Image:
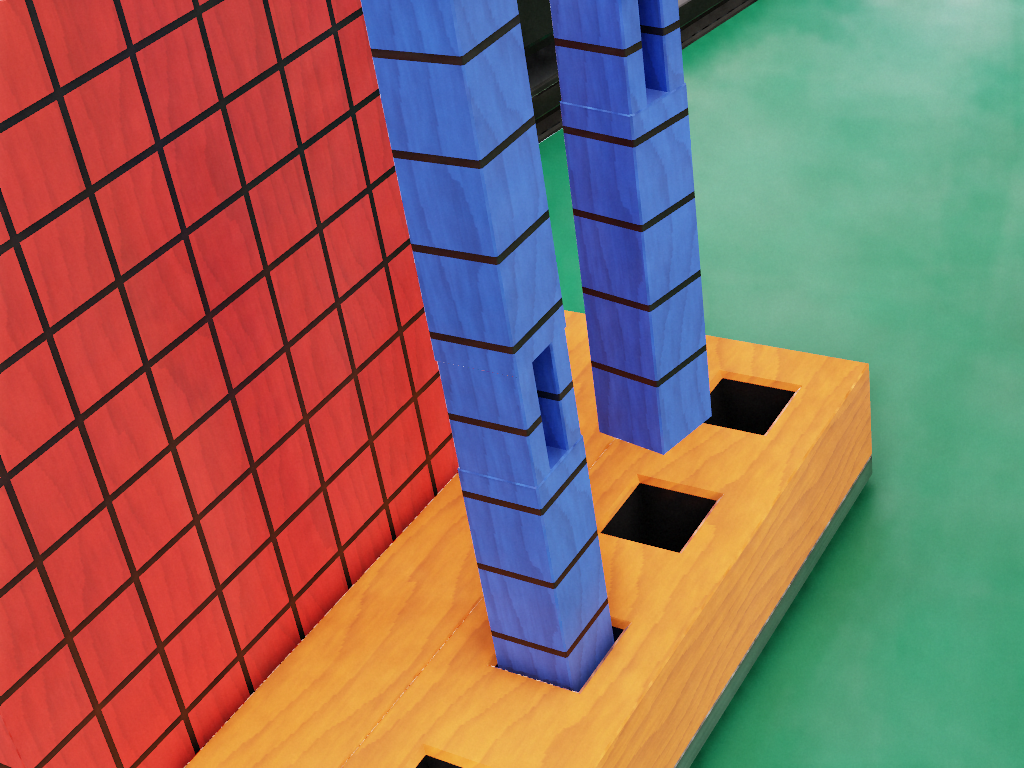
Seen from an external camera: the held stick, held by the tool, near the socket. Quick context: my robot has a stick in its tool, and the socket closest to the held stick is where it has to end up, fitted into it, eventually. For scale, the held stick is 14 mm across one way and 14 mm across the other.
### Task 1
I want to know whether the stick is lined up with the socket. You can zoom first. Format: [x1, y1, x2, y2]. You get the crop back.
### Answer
[370, 170, 870, 670]
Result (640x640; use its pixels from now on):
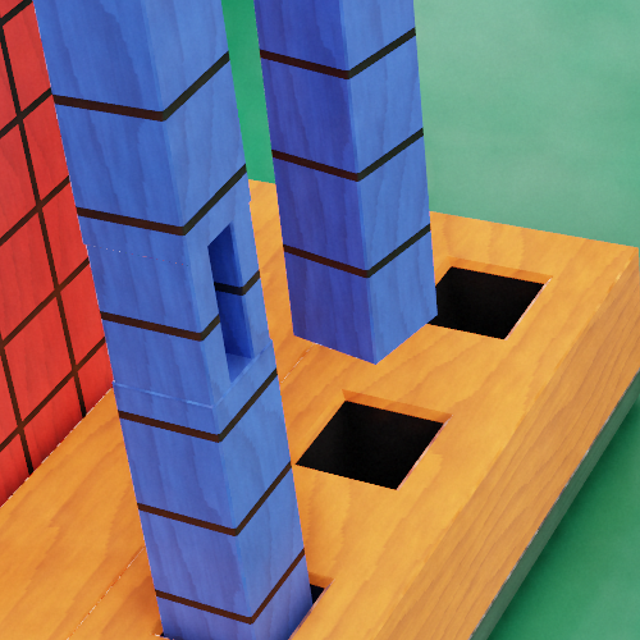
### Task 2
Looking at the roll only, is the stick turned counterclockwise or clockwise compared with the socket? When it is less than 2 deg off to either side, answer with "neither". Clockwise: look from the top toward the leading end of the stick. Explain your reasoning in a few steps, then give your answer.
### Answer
Across its leading end, its midline runs from (324, 311) to (408, 340)
Matched to the socket, that would run from (319, 316) to (412, 335)
So it's rolled about 10° clockwise
Answer: Clockwise
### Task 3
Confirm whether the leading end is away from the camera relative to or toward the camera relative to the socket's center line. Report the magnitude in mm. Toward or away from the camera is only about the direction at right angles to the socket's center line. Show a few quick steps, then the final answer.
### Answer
Leading end at (365, 326), socket at (369, 438)
Gap along the axis ≈ 17.7 mm
Pushed straight in, it lands at (378, 430)
Its miss has a component of 7.0 px away from the camera
Scale that way ≈ 4.47 px/mm
Offset = 7.0 / 4.47 = 1.6 mm
Answer: Away, 1.6 mm
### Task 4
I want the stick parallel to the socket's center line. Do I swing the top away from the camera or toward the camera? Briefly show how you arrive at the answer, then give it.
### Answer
Leading end at (365, 326)
30 mm back along its center line: (346, 127)
If it were straight, that would be at (341, 132)
The difference has a component of 4.3 px away from the camera
At about 3.92 px/mm, that's 4.3 / 3.92 = 1.1 mm
Its top leans asin(1.1 / 30) = 2° that way, so its leading end points toward the camera
Answer: Toward
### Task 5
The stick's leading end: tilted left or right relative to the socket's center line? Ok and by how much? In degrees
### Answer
Left, 1 deg
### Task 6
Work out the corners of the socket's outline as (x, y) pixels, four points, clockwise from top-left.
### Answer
(343, 392), (448, 415), (396, 487), (289, 460)
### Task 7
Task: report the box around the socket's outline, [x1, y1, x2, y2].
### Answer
[289, 392, 448, 487]
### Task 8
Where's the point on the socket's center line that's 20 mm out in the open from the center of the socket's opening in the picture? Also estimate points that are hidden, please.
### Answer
(354, 319)
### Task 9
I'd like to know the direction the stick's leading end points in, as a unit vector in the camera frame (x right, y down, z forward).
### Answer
[0.13, 0.85, 0.51]
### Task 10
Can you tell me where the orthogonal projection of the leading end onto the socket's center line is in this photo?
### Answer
(356, 334)
